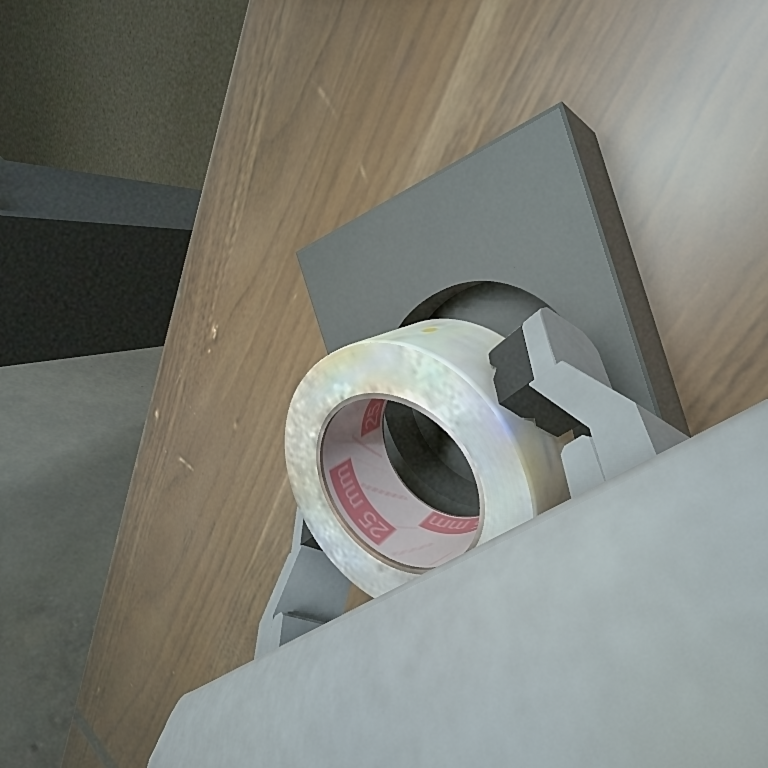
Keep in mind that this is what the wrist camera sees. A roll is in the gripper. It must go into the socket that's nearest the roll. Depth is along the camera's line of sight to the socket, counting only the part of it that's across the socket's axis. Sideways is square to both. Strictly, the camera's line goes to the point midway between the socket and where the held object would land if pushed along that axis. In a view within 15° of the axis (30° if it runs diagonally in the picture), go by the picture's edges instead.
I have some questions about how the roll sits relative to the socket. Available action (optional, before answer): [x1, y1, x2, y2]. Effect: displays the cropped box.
[320, 180, 760, 620]
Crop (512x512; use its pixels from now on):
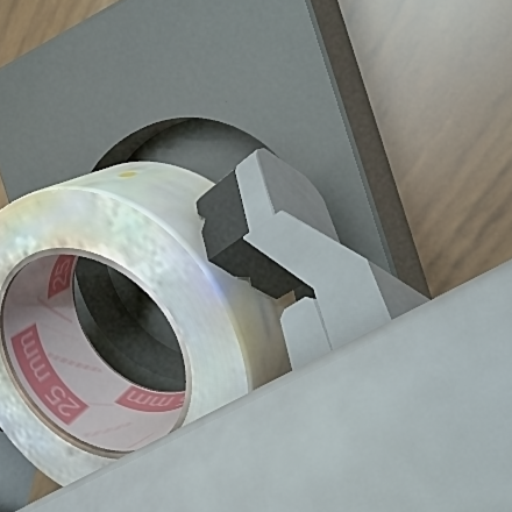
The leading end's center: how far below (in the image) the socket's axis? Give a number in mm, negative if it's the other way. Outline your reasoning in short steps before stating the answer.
Leading end at (150, 305), socket at (181, 254)
Gap along the axis ≈ 21.6 mm
Pushed straight in, it lands at (187, 283)
Its miss has a component of 28.8 px down in the image
Scale that way ≈ 3.9 px/mm
Offset = 28.8 / 3.9 = 7.4 mm
Final answer: 7.4
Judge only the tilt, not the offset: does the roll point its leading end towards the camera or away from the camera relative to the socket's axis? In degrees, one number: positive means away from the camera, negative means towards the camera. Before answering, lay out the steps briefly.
If it were straight, the roll would be seen about 31° from end-on
It's seen about 36° from end-on
Its tail end leans 36 - 31 = 5° away from the camera, so its leading end points towards the camera
Final answer: -5
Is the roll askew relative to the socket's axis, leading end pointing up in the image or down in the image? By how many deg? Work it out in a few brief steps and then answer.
Leading end at (150, 305)
20 mm back along its center line: (104, 339)
If it were straight, that would be at (106, 331)
The difference has a component of 6.6 px down in the image
At about 4.95 px/mm, that's 6.6 / 4.95 = 1.3 mm
Its tail end leans asin(1.3 / 20) = 4° that way, so its leading end points up in the image
Final answer: 4 degrees up
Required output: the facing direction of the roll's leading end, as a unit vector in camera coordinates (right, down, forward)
[0.57, -0.26, 0.78]
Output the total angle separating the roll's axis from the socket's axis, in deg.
6
